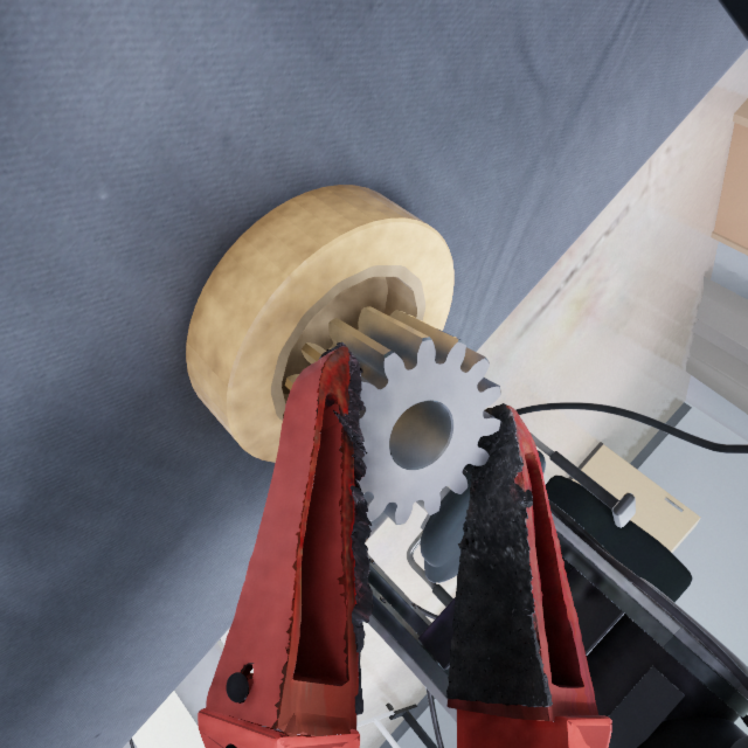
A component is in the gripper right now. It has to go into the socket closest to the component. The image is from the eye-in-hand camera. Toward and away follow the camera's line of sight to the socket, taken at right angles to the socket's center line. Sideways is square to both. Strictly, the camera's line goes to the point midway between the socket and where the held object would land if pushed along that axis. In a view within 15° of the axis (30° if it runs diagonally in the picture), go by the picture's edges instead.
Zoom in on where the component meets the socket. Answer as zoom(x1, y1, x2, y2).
zoom(150, 190, 490, 530)
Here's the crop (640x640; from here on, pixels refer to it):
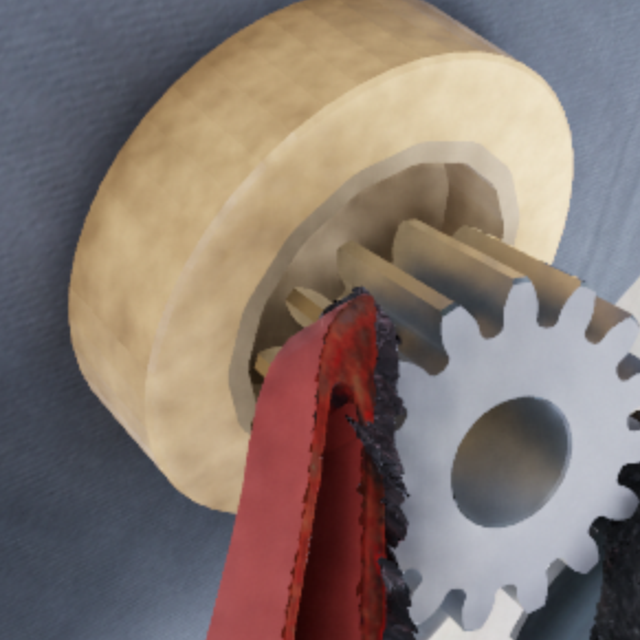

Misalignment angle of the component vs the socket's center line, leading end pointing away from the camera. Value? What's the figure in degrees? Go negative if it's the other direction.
24

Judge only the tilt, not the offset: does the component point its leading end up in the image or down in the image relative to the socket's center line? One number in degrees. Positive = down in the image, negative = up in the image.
3

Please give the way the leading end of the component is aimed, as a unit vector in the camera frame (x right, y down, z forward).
[-0.48, -0.33, 0.81]

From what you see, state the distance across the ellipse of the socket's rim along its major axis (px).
324 px

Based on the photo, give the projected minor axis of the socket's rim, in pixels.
179 px

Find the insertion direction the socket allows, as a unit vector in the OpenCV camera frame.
[-0.65, -0.57, 0.51]

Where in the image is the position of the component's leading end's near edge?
[291, 288]

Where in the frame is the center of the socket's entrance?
[384, 305]

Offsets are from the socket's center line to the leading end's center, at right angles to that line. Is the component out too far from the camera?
No

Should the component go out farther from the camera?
Yes

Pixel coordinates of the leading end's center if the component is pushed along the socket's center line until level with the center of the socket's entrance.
[349, 329]

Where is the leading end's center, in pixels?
[406, 381]

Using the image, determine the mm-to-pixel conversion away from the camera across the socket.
4.1

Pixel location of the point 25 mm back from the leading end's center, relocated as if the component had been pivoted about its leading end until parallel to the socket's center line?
[543, 506]

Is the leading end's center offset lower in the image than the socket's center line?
yes

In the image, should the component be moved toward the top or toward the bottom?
Top

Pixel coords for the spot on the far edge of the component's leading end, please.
[503, 459]
